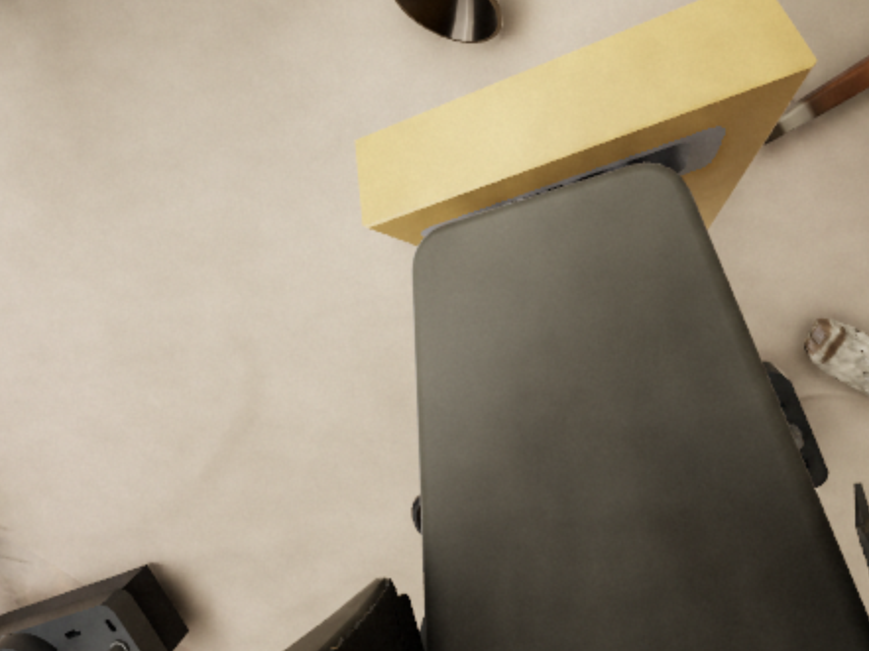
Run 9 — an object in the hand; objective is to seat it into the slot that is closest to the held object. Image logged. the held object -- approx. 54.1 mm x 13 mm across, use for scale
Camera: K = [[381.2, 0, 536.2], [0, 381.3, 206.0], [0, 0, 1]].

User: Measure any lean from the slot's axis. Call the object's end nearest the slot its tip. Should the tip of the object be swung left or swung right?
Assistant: It should be swung left.
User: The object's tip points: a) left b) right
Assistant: b
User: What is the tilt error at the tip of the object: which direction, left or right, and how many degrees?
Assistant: Right, 3°
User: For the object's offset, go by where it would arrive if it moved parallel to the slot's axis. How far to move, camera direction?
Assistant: 17.2 mm away from the camera.
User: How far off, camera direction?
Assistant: 17.2 mm too close to the camera.
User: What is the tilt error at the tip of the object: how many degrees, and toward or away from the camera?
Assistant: 5° away from the camera
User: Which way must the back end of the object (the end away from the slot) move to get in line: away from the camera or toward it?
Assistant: Away from the camera
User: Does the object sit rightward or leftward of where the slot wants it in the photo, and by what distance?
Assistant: Leftward, 6.9 mm
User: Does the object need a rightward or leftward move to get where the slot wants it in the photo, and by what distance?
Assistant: Rightward, 6.9 mm
